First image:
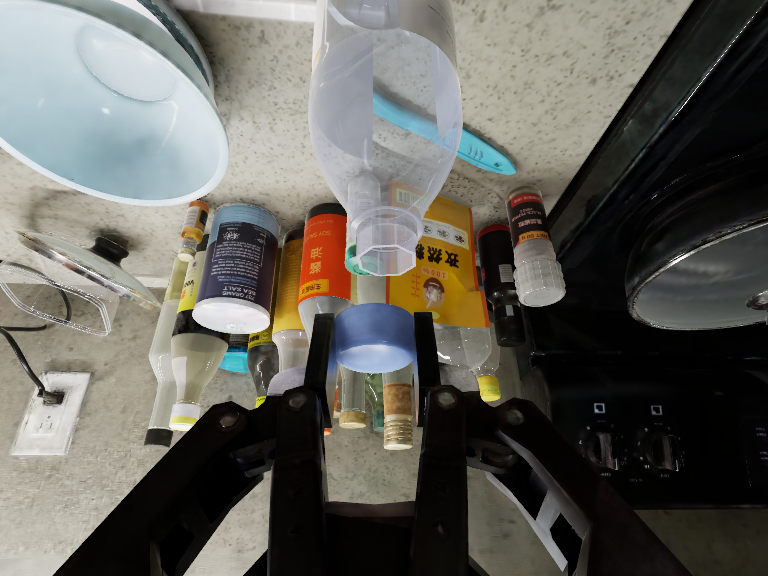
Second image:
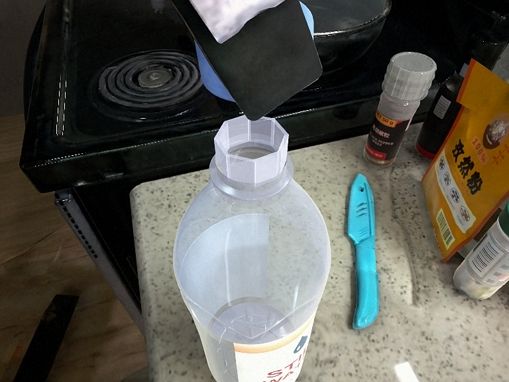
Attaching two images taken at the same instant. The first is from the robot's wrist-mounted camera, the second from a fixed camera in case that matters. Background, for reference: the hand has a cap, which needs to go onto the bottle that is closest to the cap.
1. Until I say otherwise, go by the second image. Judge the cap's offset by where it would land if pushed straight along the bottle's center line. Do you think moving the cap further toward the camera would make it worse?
Yes
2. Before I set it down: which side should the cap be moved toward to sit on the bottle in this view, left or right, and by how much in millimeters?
Left, 1.7 millimeters
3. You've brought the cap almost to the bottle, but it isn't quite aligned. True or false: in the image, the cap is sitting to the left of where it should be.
False
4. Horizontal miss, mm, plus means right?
1.7 mm
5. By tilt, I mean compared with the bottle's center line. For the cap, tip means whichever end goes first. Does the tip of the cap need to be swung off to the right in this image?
No.
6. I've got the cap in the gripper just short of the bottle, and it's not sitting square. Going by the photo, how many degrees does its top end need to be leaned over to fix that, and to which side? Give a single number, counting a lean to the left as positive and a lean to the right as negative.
-5°
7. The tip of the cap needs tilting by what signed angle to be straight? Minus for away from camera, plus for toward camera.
+2°
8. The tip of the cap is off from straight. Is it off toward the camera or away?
away
